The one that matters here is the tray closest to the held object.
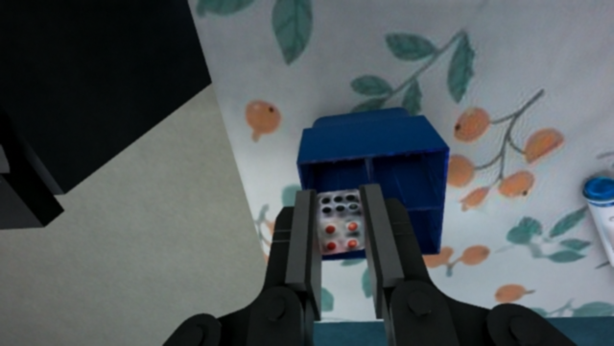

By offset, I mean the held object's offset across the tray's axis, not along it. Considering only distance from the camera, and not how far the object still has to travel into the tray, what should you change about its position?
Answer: Move it farther from the camera
